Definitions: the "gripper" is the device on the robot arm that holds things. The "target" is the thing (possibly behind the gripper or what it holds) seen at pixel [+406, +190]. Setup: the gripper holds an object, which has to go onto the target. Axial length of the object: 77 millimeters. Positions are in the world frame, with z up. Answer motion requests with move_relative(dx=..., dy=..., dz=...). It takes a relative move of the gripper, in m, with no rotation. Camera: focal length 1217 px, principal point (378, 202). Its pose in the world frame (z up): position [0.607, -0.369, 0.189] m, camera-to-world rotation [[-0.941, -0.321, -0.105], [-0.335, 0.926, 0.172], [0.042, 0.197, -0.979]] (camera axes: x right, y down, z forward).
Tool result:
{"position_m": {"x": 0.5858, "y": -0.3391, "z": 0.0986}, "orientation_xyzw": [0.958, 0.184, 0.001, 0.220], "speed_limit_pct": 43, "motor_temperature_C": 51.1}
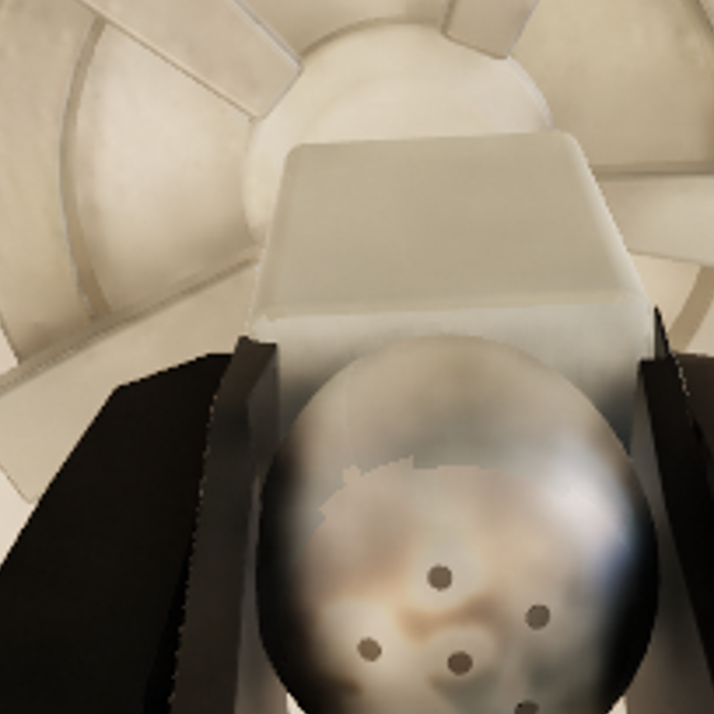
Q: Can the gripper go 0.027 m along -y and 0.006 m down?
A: move_relative(dx=0.0000, dy=-0.0270, dz=-0.0060)
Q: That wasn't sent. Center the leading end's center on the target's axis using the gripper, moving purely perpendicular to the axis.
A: move_relative(dx=0.0021, dy=-0.0026, dz=0.0000)
